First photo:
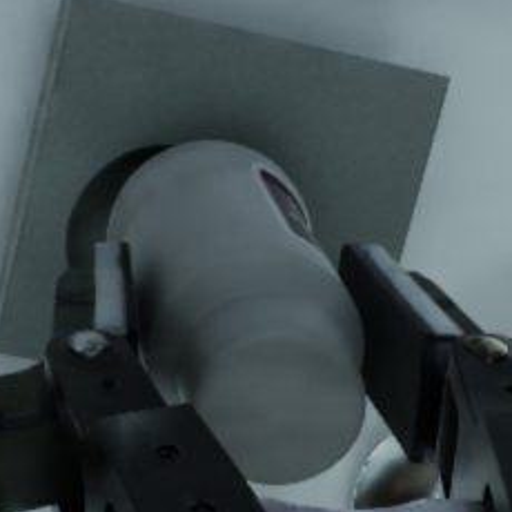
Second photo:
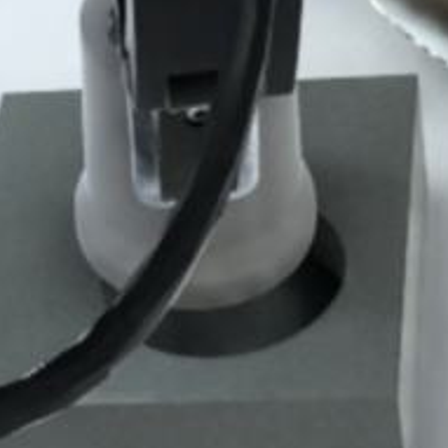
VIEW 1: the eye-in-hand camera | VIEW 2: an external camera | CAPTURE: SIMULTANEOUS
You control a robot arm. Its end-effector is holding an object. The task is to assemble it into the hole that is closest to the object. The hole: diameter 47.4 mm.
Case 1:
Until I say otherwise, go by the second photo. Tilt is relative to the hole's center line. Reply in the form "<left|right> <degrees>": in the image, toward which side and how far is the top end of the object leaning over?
right 5

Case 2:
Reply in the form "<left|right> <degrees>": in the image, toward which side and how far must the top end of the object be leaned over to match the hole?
left 5

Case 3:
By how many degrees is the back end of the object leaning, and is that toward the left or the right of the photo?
5°, toward the right.

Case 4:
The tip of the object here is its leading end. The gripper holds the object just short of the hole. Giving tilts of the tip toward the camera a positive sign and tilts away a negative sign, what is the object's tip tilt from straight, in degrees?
-6°

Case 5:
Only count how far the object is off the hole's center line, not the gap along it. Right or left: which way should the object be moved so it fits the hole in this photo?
right

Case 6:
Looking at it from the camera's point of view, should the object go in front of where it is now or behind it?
front

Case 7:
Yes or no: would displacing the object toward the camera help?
Yes

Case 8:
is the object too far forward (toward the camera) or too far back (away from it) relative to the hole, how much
too far back, 9 mm
